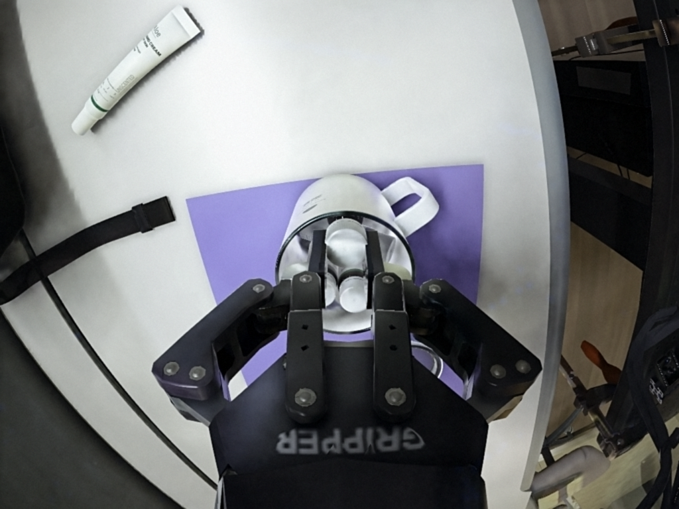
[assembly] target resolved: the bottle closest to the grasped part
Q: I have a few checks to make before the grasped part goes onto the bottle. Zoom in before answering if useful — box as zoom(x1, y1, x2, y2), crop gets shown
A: zoom(310, 170, 410, 270)
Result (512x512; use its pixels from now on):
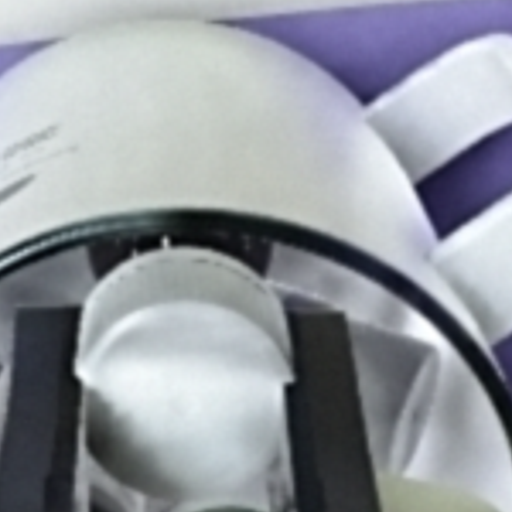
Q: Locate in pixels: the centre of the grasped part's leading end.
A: (182, 347)
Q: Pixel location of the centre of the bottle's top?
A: (182, 267)
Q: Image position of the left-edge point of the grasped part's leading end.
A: (74, 355)
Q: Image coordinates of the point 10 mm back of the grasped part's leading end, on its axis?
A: (184, 389)
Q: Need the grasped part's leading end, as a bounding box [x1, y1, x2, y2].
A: [74, 246, 289, 444]
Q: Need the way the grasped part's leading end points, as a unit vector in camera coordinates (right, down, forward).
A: [0.00, -0.44, 0.90]
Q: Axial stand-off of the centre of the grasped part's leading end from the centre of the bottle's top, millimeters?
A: 35.5 mm
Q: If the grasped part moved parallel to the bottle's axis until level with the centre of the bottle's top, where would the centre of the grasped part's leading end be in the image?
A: (174, 231)
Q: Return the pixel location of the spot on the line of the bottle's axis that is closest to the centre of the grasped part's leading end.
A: (192, 389)
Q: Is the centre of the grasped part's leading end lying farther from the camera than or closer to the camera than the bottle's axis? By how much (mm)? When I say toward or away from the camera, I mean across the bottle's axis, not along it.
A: 4.6 mm closer
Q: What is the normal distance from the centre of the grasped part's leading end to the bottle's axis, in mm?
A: 4.6
